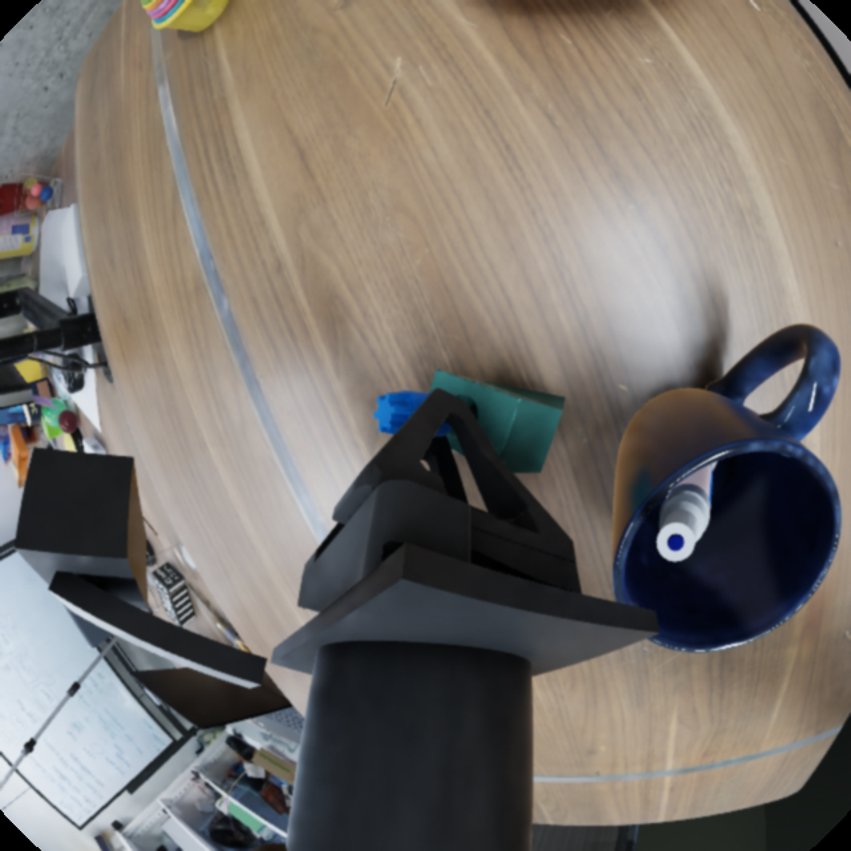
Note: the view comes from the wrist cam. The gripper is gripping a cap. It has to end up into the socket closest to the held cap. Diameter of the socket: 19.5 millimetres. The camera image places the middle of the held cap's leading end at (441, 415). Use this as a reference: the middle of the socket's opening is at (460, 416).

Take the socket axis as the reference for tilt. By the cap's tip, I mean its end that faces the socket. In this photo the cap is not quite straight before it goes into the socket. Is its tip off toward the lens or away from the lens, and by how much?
Toward the lens, 5°
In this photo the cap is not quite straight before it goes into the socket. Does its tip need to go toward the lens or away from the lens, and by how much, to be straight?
Away from the lens, 5°
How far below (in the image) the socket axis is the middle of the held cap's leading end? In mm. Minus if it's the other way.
0.9
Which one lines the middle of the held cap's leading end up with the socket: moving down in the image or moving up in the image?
up
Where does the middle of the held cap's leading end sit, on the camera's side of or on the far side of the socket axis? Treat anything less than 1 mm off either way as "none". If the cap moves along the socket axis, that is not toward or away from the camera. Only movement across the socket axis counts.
none
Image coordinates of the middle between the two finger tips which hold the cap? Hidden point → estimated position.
(439, 413)
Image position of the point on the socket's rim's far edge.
(444, 413)
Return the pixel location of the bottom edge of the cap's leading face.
(439, 436)
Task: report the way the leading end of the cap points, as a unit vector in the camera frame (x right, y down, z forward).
[0.79, 0.02, 0.61]
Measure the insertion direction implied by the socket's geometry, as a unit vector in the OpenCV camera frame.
[0.72, 0.09, 0.69]
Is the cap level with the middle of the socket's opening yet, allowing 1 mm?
no
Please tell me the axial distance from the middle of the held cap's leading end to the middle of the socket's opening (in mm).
12.2
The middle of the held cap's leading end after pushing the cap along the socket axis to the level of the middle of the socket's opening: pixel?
(461, 418)
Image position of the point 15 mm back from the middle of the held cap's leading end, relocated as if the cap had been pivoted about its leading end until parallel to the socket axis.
(415, 411)
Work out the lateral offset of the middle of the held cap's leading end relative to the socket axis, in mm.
1.0
